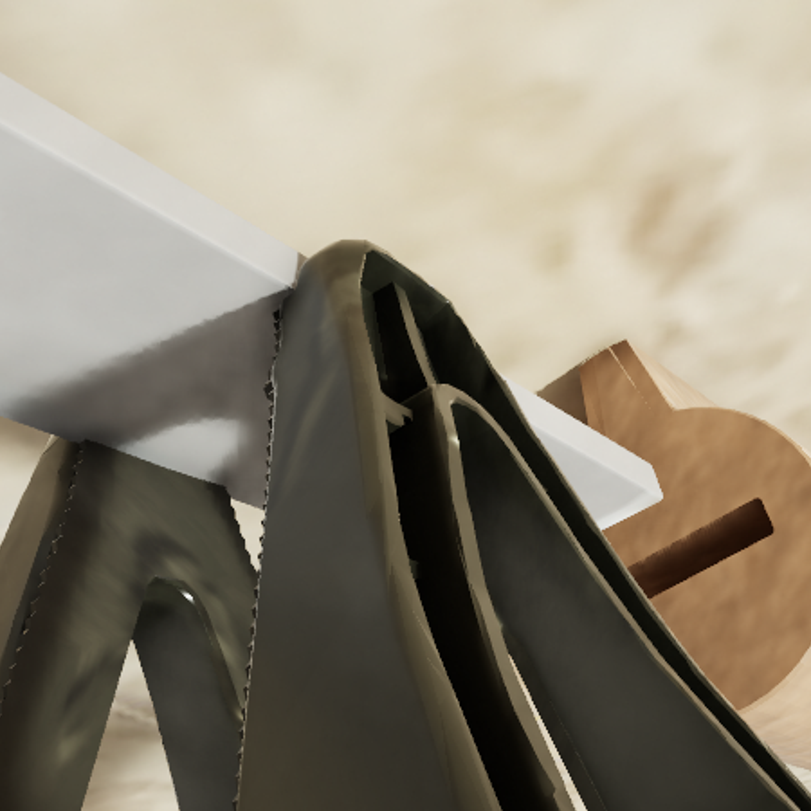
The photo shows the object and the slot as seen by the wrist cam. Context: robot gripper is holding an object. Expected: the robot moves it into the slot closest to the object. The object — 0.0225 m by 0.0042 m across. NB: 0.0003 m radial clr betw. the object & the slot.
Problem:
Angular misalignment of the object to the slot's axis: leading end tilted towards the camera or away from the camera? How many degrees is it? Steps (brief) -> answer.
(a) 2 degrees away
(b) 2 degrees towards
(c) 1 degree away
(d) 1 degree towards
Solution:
If it were straight, the object would be seen about 34° from end-on
It's seen about 32° from end-on
Its back end leans 34 - 32 = 2° towards the camera, so its leading end points away from the camera
Answer: a
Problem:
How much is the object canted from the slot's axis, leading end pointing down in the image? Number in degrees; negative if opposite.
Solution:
0
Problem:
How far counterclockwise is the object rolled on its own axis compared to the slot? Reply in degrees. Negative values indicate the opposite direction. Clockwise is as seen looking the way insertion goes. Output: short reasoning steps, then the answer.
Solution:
Across its leading end, its midline runs from x=477, y=573 to x=659, y=481
Matched to the slot, that would run from x=478, y=576 to x=658, y=477
So it's rolled about 2° clockwise
Answer: -2
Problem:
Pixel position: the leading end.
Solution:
x=566, y=528
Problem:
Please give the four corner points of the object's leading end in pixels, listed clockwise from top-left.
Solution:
x=472, y=555, x=653, y=463, x=666, y=500, x=482, y=591
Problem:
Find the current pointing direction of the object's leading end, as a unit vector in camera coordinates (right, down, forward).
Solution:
[0.54, 0.33, 0.77]
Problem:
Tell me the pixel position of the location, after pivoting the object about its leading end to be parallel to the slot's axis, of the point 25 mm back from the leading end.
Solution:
x=423, y=461
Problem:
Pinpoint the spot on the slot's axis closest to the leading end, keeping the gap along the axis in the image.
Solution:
x=578, y=508
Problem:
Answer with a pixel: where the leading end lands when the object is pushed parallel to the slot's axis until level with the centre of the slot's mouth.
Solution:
x=670, y=578
